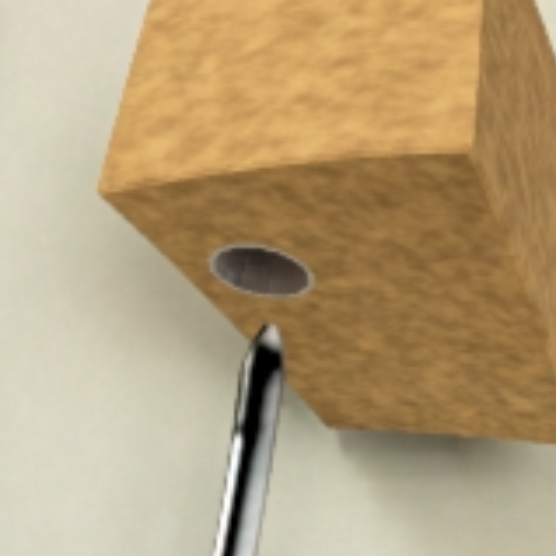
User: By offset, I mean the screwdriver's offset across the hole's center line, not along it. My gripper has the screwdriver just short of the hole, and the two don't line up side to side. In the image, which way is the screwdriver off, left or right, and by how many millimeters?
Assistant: Right, 2.1 mm
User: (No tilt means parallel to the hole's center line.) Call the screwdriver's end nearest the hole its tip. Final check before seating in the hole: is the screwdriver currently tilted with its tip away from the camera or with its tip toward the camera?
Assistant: It is tilted with its tip 8° toward the camera.
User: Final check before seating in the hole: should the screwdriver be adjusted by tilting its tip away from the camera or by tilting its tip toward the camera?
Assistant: It should be adjusted by tilting its tip 8° away from the camera.
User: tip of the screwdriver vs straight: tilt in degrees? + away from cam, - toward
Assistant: -8°
